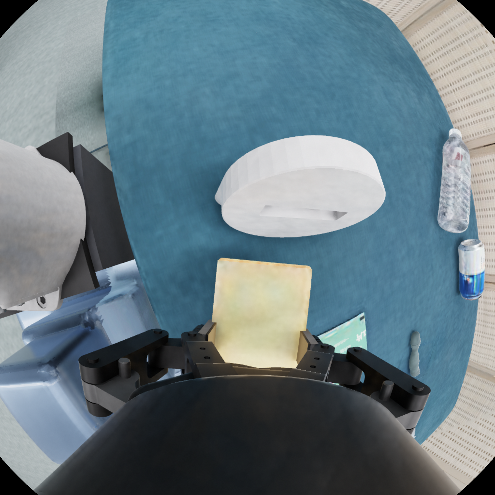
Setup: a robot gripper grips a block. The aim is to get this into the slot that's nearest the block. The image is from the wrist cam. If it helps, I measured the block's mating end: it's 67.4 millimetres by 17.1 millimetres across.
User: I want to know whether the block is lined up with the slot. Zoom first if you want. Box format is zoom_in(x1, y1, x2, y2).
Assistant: zoom_in(130, 160, 390, 420)
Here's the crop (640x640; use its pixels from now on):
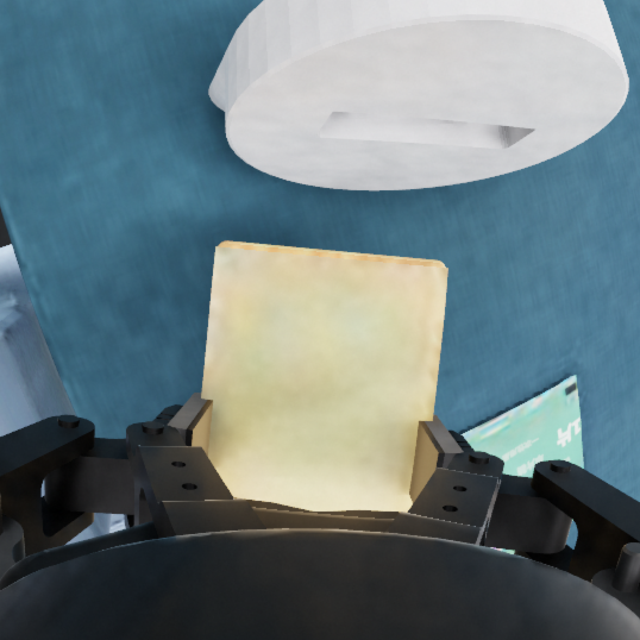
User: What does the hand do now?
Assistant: Swing the block's tail end 10 deg to the right and 6 deg toward the viewer, pivoting on its leading end. Roll it 16 deg clockwise, as seen from its tail end. Move the block 33.0 mm to the right and 4.2 mm toward the viewer. Then push it straight in.
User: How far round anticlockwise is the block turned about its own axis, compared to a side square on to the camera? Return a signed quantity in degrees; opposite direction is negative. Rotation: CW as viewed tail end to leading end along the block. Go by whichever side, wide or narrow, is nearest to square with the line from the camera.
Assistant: -1
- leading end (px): [332, 249]
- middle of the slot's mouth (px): [431, 132]
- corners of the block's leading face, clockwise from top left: [219, 236], [446, 258], [435, 261], [228, 241]
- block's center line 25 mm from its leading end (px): [324, 333]
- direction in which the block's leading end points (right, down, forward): [0.10, -0.99, 0.12]
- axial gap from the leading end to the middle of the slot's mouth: 32.6 mm
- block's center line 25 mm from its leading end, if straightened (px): [338, 333]
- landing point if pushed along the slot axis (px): [325, 147]
